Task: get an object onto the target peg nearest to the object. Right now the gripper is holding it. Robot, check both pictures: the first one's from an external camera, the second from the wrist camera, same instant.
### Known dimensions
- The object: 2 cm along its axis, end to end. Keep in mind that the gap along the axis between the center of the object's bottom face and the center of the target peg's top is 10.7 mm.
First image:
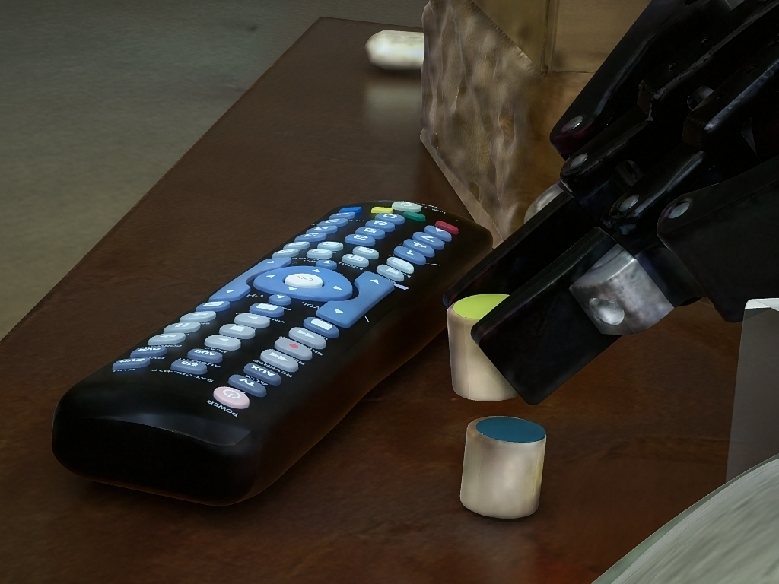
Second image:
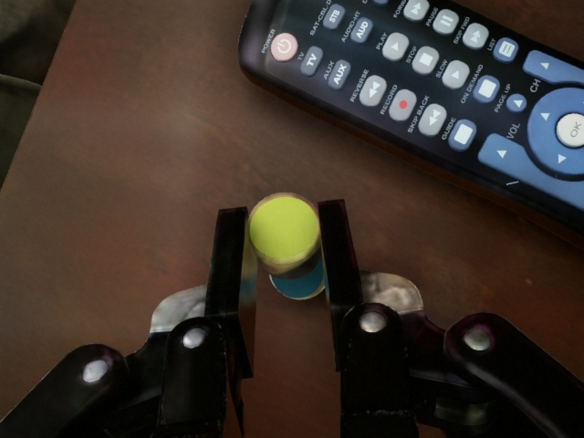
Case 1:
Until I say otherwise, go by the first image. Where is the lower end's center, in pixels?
[493, 386]
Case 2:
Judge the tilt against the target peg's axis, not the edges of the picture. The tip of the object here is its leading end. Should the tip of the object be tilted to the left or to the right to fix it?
The tip should be tilted to the left.
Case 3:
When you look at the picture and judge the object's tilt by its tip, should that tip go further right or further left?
The tip should go further left.
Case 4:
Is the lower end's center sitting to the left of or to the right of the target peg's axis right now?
Left
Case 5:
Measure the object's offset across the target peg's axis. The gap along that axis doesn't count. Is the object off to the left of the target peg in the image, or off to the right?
It's off to the left.
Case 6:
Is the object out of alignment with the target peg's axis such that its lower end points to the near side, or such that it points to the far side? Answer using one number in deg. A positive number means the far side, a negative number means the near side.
3.6
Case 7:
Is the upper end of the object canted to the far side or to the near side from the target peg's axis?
Near side
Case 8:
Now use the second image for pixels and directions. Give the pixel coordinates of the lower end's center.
[289, 247]
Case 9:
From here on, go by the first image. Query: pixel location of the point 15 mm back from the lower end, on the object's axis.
[488, 324]
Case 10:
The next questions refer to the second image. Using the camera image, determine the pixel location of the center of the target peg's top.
[299, 267]
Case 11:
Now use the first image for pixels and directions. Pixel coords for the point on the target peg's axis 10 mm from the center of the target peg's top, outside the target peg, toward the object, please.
[511, 386]
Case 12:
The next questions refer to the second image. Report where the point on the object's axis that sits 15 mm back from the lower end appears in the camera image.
[285, 231]
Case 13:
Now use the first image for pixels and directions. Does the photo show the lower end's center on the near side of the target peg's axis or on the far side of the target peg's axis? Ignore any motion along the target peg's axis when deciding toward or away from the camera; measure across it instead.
Near side
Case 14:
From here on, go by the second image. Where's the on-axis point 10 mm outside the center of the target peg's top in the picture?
[298, 265]
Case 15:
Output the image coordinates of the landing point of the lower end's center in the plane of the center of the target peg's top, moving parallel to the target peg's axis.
[291, 251]
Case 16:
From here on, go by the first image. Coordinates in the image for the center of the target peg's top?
[507, 427]
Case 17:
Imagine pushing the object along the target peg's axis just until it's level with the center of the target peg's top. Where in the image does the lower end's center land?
[488, 431]
